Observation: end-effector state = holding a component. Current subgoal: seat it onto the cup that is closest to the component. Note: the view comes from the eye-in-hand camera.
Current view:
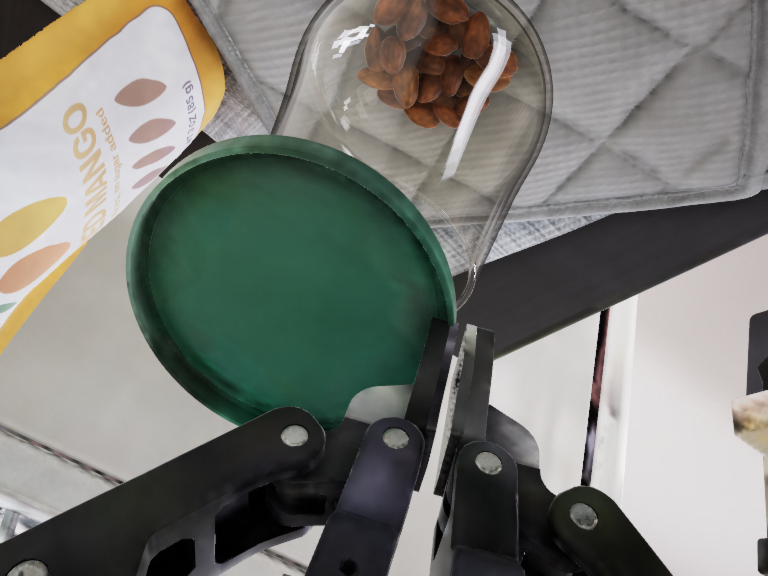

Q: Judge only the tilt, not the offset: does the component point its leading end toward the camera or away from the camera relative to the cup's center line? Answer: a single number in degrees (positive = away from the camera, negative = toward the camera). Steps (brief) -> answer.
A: If it were straight, the component would be seen about 60° from end-on
It's seen about 38° from end-on
Its back end leans 60 - 38 = 22° toward the camera, so its leading end points away from the camera
Final answer: 22
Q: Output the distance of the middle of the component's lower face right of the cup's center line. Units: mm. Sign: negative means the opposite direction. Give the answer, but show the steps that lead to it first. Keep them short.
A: Leading end at (290, 301), cup at (356, 256)
Gap along the axis ≈ 21.2 mm
Pushed straight on, it lands at (317, 243)
Its miss has a component of 40.2 px left
Scale that way ≈ 3.49 px/mm
Offset = 40.2 / 3.49 = 11.5 mm
Final answer: -11.5
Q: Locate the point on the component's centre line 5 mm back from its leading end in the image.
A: (284, 311)
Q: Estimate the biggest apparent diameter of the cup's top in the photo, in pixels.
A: 245
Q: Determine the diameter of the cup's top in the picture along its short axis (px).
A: 147
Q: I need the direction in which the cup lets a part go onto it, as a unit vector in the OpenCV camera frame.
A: [0.28, -0.77, 0.57]
